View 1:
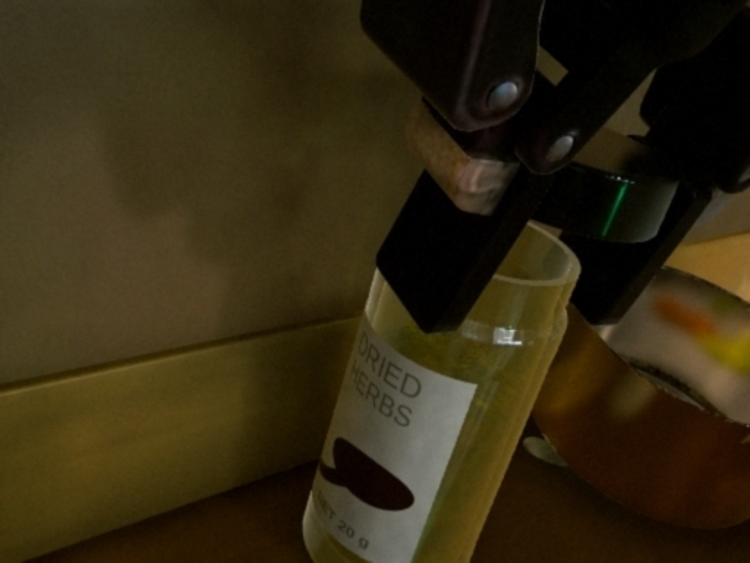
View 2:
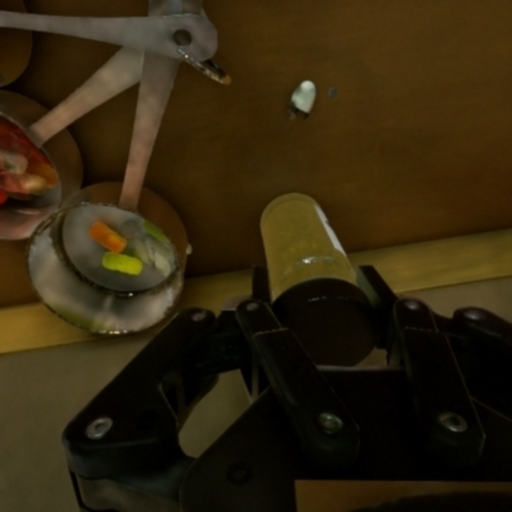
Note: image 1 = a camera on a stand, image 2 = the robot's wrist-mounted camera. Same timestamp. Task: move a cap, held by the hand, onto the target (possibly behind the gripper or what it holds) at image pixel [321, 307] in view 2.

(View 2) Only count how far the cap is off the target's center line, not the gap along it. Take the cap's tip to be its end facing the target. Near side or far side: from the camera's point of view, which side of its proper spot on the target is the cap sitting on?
Near side
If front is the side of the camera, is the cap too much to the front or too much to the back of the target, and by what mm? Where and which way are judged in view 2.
Too much to the front, 7.2 mm.
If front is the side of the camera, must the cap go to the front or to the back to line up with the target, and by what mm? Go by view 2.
To the back, 7.2 mm.
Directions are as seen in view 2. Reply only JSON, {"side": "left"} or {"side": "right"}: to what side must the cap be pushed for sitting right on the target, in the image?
{"side": "right"}
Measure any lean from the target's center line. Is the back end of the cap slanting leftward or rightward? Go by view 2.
It slants leftward.
